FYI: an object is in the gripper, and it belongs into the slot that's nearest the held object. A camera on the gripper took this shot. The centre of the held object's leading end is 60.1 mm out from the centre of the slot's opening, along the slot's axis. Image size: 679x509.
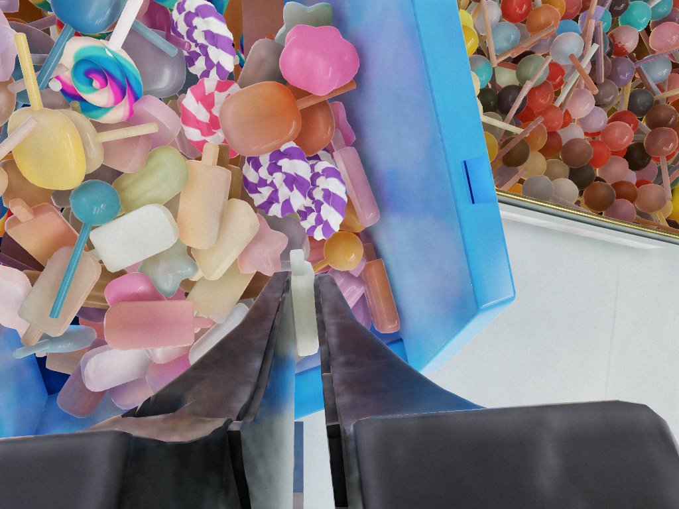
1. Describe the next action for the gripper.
Tilt the object's back end 5° to the right, pivoting on its leading end. Shift the object 7.5 mm to the left and 7.6 mm further from the camera. Then slide it straight in.
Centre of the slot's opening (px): [285, 458]
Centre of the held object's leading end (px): [308, 346]
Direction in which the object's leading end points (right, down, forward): [0.04, 0.86, 0.51]
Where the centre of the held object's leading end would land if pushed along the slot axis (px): [306, 475]
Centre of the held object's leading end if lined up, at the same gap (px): [283, 330]
